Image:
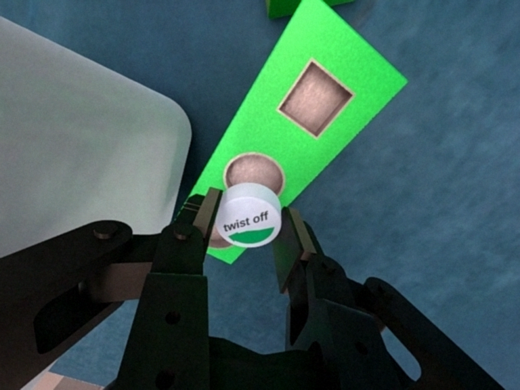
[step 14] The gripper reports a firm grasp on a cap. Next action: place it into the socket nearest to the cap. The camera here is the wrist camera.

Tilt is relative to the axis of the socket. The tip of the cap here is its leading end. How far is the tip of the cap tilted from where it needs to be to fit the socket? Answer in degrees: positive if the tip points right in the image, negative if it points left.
-4°

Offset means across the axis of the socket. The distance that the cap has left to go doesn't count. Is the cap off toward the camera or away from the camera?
away from the camera
